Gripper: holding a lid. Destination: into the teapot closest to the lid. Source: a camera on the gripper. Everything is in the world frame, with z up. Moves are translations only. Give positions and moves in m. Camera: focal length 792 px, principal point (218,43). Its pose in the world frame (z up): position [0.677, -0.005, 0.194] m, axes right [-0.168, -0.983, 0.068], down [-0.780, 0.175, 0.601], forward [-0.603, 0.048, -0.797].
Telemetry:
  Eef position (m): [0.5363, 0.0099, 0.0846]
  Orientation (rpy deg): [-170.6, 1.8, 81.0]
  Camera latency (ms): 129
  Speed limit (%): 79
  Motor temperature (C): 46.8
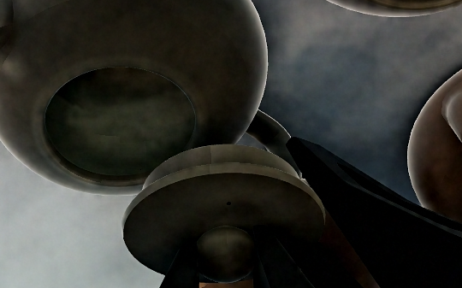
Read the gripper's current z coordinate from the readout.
0.0846 m
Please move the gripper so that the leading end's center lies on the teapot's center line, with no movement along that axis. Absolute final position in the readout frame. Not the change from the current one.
[0.5349, 0.0344, 0.0846]
